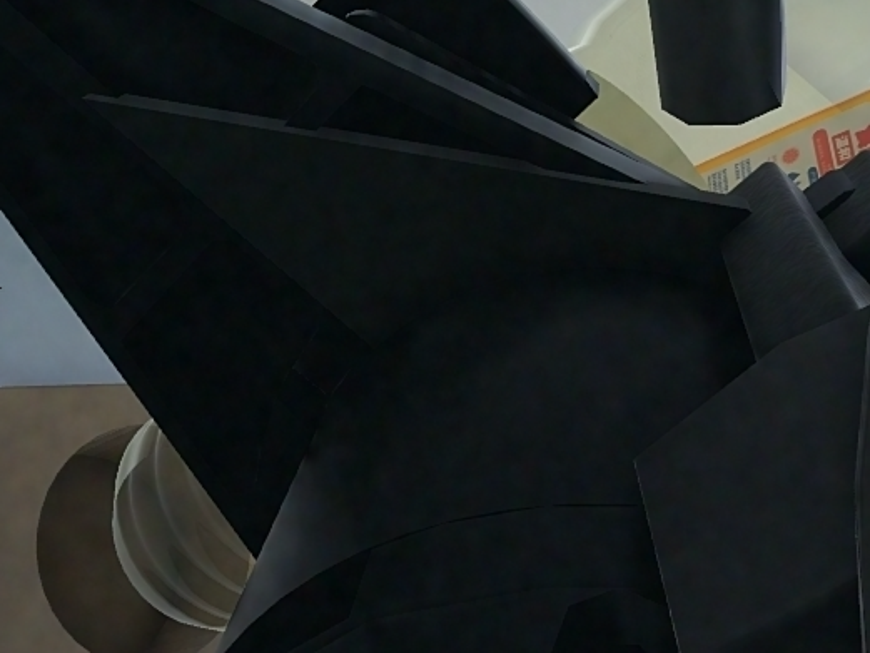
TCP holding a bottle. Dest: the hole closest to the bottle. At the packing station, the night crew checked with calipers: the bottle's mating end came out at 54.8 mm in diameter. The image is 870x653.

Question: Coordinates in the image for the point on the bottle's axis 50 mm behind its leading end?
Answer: [333, 434]
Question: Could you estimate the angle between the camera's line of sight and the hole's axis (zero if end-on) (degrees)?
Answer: 35°
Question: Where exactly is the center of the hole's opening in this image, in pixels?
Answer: [153, 541]
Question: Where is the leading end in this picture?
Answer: [205, 531]
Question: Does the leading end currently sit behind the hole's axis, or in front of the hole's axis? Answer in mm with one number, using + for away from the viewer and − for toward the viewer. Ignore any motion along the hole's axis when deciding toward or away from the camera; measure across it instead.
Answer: +4.0
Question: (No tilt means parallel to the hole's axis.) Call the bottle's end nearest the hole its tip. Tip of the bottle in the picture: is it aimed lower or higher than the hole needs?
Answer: lower
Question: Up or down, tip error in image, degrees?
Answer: Down 12°
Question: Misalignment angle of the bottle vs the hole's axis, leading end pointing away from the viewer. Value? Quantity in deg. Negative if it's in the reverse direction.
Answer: +1
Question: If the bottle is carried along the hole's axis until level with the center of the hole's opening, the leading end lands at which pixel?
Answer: [169, 543]
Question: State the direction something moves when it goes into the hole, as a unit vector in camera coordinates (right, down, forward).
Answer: [-0.79, 0.35, 0.51]
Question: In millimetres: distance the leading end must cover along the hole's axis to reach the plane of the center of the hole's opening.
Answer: 13.7 mm
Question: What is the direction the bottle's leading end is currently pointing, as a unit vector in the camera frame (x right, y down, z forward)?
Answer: [-0.69, 0.54, 0.48]
